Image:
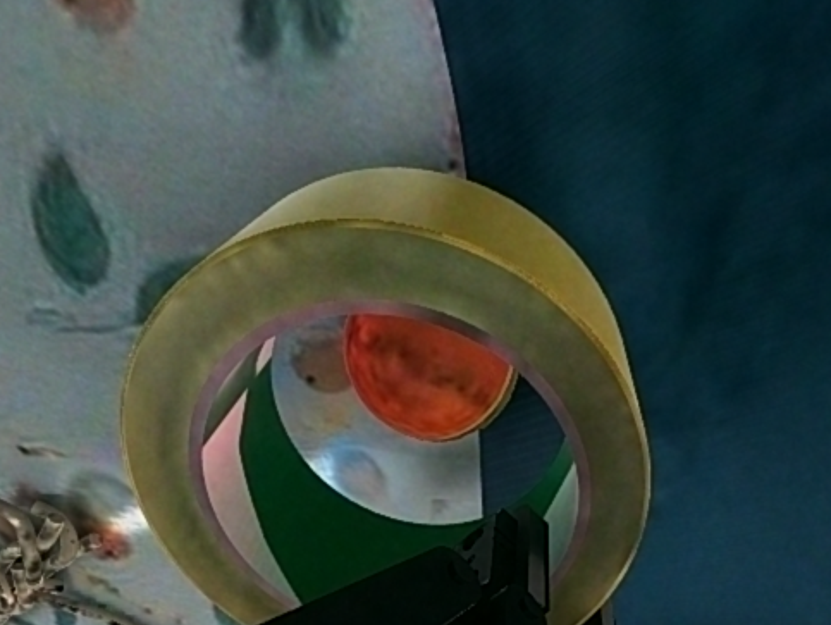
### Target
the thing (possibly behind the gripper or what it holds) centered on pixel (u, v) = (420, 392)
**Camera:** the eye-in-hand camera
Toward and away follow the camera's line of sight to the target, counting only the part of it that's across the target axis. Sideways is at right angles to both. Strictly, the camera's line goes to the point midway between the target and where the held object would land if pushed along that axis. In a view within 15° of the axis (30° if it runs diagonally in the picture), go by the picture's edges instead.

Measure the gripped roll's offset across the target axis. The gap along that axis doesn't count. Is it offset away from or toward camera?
Toward
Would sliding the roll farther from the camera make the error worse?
No
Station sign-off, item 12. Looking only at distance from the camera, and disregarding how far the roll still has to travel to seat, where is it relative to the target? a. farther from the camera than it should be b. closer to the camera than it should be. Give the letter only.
b
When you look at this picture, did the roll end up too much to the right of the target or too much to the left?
right
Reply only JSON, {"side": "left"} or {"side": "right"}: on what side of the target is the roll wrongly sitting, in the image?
{"side": "right"}
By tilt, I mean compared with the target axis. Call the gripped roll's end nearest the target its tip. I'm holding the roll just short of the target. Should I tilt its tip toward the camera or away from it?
Toward the camera.
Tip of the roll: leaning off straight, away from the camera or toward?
Away
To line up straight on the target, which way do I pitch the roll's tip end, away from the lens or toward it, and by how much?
Toward the lens, 4°
